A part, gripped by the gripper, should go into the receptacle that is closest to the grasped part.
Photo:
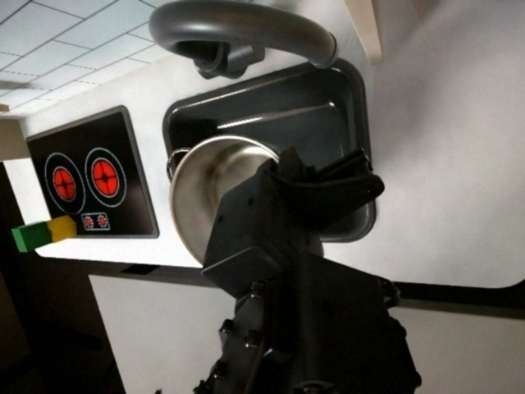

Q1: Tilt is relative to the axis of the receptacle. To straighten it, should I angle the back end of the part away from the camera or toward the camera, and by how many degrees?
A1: Away from the camera, 4.3 degrees

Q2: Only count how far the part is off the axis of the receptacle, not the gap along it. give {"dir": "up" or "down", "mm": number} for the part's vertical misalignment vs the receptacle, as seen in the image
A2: {"dir": "down", "mm": 31.1}

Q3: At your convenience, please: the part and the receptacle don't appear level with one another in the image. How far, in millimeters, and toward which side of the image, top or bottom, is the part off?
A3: Toward the bottom, 31.1 mm

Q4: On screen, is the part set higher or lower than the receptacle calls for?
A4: lower

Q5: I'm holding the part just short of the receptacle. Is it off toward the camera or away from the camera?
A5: It's off toward the camera.

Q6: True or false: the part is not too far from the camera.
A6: True
